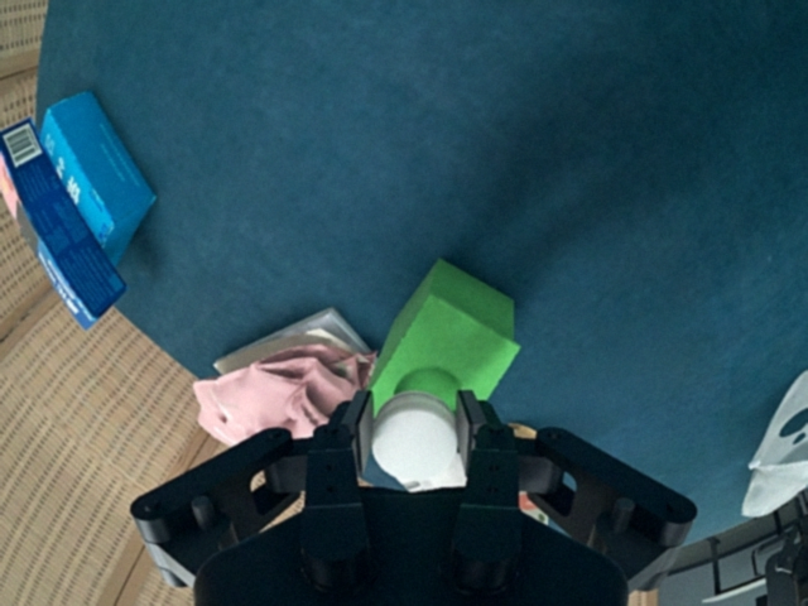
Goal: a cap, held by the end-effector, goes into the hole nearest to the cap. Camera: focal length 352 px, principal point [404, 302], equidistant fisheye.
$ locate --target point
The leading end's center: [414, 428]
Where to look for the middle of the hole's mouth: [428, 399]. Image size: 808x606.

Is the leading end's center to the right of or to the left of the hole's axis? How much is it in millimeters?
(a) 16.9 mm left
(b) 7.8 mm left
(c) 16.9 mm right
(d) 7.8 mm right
b

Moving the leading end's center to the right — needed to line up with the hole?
Yes

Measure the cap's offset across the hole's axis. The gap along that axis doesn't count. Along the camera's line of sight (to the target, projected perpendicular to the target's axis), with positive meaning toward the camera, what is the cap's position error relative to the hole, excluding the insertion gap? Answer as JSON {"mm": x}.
{"mm": -1.5}

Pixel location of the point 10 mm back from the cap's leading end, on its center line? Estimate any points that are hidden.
[414, 437]

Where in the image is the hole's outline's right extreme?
[464, 397]

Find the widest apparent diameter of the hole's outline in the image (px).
72 px

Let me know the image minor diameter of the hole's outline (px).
66 px

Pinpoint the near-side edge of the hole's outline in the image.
[427, 365]

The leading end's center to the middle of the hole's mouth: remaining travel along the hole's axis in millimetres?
31.4 mm

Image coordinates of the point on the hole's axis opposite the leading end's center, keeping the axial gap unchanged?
[431, 424]

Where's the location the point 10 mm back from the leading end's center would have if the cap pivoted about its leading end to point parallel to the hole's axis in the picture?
[414, 438]

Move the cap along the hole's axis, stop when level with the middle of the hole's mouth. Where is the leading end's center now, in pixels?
[414, 403]
